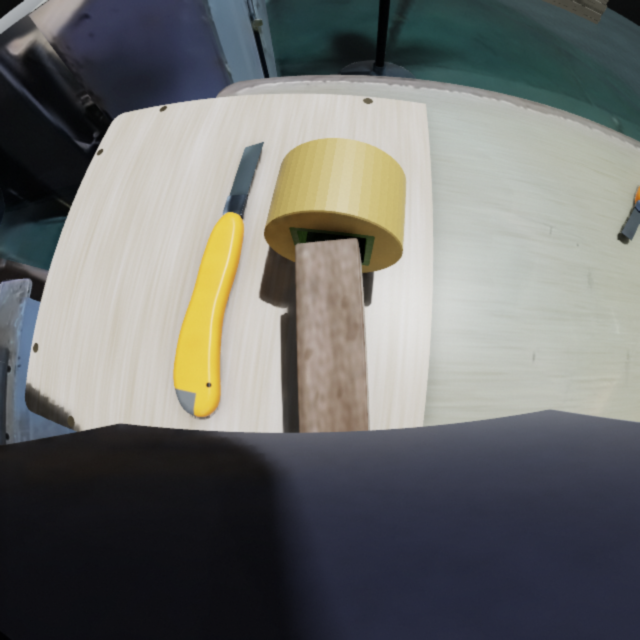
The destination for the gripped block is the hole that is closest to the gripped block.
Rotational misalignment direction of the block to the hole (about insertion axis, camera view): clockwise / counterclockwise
counterclockwise

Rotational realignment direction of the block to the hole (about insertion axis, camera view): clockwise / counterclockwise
clockwise
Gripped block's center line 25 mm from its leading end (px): (332, 297)
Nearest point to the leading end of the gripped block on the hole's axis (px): (331, 257)

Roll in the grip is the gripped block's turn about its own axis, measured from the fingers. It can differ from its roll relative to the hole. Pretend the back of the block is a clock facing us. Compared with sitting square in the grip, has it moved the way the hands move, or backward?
It has moved backward, 7°.

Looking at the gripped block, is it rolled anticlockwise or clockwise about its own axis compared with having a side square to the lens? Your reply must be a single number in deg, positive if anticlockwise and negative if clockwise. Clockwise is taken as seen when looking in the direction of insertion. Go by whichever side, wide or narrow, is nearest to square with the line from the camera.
7
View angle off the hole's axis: 66 degrees

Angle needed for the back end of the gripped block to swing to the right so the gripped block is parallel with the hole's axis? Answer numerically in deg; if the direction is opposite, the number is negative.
-10

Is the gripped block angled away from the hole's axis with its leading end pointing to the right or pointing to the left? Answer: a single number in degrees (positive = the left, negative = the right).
10
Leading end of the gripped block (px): (329, 250)
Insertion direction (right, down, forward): [0.15, -0.97, 0.20]
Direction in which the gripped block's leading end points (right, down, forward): [-0.03, -0.98, 0.19]
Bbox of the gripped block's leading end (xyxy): [294, 237, 361, 262]
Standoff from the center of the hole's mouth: 5.7 mm
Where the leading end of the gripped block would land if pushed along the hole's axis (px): (331, 241)
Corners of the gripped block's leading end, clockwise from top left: (294, 243), (357, 237), (361, 258), (306, 262)

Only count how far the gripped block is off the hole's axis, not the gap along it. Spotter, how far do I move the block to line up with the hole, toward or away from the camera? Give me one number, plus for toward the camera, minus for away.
-8.1 mm

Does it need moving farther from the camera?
Yes.
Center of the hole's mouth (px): (332, 247)
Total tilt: 10 degrees
